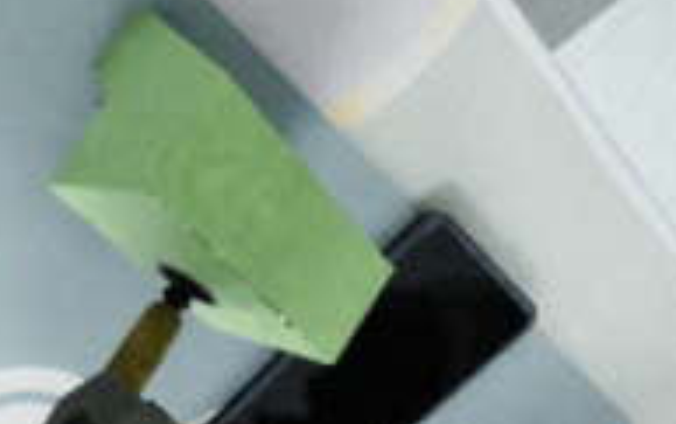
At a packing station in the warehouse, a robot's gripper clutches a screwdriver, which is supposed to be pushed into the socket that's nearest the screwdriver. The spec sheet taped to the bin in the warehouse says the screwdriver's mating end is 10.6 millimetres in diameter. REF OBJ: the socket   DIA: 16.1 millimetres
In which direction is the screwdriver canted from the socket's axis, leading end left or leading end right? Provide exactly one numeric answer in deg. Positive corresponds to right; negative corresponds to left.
-1

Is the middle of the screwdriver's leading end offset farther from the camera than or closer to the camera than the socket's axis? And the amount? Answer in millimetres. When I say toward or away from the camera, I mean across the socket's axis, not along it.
Unclear from this view: probably between 1 mm farther and 17 mm farther. I'd look again from closer, or from another side.

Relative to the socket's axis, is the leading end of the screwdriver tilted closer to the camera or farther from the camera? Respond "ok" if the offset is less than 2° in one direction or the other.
farther
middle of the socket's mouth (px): (186, 285)
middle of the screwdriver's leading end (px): (178, 295)
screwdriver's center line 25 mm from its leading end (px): (130, 368)
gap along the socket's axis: 1 mm
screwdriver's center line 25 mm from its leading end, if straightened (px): (124, 375)
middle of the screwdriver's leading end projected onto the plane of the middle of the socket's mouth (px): (181, 291)
